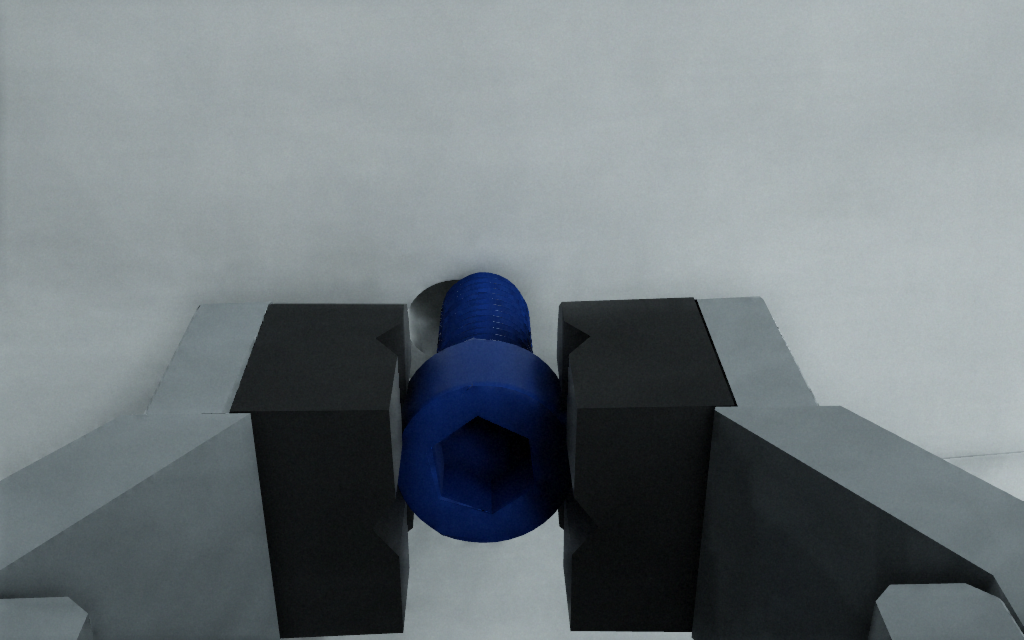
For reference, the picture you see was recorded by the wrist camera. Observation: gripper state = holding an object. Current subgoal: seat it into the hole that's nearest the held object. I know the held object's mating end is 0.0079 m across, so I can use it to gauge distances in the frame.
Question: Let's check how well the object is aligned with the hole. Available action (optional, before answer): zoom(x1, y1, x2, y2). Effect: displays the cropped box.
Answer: zoom(240, 150, 720, 630)
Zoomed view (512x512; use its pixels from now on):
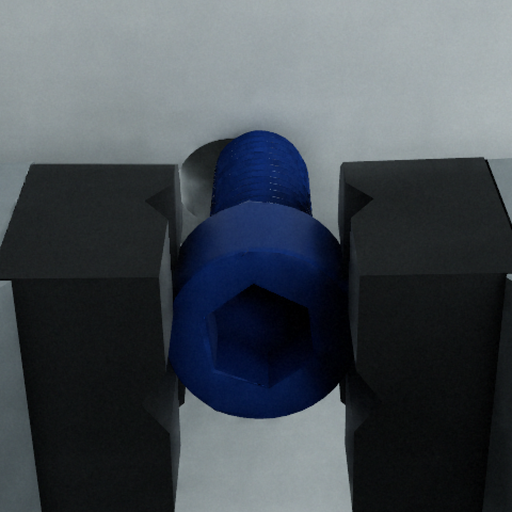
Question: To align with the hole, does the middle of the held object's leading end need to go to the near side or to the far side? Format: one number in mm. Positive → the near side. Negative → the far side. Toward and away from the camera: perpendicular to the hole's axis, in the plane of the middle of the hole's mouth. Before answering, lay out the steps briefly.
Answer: Leading end at (261, 174), hole at (229, 183)
Gap along the axis ≈ 1.4 mm
Pushed straight in, it lands at (259, 165)
Its miss has a component of 12.3 px to the near side
Scale that way ≈ 9.56 px/mm
Offset = 12.3 / 9.56 = 1.3 mm
=> -1.3
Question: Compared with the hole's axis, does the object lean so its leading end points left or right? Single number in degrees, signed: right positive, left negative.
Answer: 4
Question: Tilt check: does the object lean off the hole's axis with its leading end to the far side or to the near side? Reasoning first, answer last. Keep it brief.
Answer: If it were straight, the object would be seen about 35° from end-on
It's seen about 22° from end-on
Its tail end leans 35 - 22 = 13° to the near side, so its leading end points to the far side
=> Far side
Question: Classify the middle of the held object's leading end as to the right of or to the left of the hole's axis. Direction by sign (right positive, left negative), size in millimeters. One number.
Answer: 2.8
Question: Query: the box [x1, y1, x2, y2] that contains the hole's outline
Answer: [178, 140, 279, 224]
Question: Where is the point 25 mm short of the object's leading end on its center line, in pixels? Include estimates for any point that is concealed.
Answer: (261, 317)
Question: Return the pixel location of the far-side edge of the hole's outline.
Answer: (236, 223)
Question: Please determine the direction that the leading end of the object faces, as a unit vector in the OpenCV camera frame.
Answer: [-0.02, -0.38, 0.93]
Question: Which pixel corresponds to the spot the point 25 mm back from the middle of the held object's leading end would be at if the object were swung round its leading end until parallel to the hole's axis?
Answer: (301, 381)
